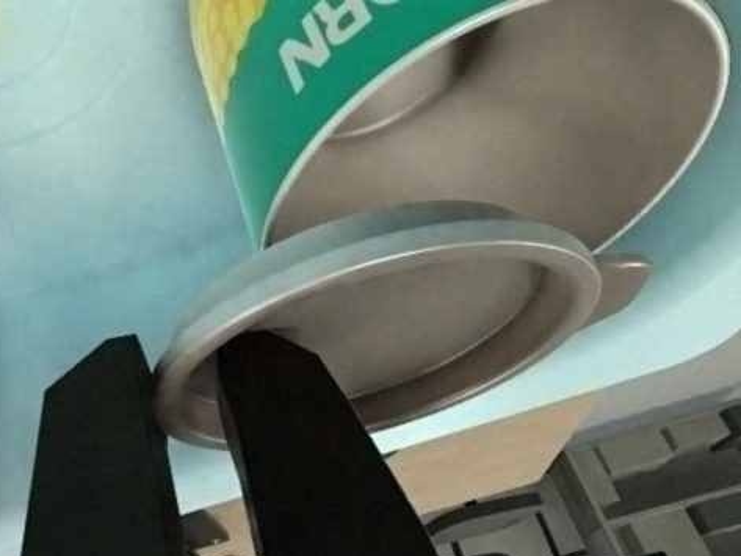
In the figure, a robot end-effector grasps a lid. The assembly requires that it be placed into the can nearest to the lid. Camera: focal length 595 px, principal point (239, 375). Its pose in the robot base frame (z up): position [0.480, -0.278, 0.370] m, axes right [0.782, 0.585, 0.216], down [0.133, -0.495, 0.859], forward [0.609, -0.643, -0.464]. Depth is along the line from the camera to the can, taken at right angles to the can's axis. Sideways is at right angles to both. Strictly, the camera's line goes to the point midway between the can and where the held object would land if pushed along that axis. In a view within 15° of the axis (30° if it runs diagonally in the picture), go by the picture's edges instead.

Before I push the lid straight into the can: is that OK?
No. Tilt the lid's rear end 3° right and 4° toward the camera, pivoting on its leading end. Move the lid 21.4 mm right and 4.7 mm toward the camera. Then slide it straight in.
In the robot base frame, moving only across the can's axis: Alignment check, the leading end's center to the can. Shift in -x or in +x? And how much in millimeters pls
+x, 5.1 mm
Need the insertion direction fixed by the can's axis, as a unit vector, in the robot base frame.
[0.00, 0.00, -1.00]
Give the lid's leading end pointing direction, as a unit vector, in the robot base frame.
[-0.04, 0.07, -1.00]
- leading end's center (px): (351, 324)
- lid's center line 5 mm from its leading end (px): (360, 354)
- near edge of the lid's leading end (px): (281, 237)
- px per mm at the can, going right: 8.1
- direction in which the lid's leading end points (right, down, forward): [-0.20, -0.90, 0.39]
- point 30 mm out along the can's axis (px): (584, 413)
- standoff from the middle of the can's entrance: 4.8 mm
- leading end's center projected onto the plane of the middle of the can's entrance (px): (341, 299)
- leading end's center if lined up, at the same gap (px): (491, 242)
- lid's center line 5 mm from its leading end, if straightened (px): (361, 352)
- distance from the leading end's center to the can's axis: 21.9 mm
